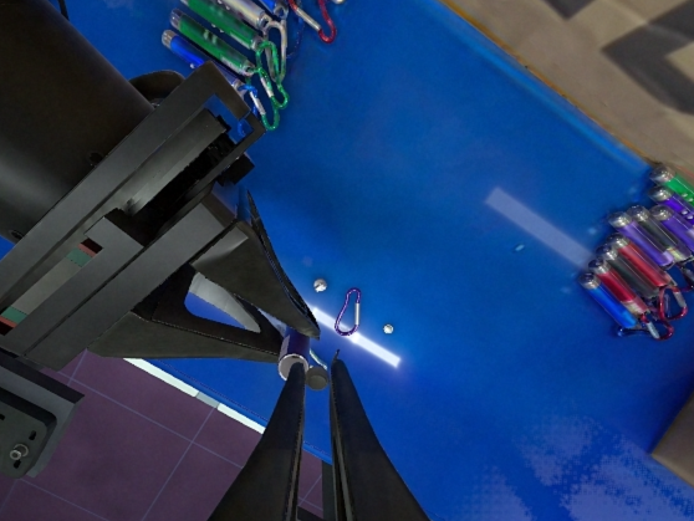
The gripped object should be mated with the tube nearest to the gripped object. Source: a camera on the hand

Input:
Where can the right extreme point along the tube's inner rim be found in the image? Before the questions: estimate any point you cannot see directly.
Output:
(307,368)
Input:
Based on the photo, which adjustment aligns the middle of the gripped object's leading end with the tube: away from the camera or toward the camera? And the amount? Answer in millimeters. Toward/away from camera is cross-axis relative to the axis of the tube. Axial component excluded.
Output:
3.0 mm away
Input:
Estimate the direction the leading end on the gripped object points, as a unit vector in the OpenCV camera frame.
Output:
[0.01, -0.31, 0.95]
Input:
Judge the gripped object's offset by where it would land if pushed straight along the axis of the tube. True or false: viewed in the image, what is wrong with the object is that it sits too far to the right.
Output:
True
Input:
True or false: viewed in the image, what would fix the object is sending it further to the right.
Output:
False
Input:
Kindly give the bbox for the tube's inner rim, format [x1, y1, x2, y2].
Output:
[280, 355, 306, 380]
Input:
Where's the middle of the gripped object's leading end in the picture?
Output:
(317,375)
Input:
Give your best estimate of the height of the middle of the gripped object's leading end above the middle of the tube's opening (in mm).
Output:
8.3
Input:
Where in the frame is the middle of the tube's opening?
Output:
(293,368)
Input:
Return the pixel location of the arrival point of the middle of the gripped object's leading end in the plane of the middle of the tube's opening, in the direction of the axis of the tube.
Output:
(317,362)
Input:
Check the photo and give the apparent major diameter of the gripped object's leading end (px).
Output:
24
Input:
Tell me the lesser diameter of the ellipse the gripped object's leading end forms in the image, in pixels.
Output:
19
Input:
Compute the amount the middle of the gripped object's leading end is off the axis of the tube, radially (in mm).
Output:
9.7
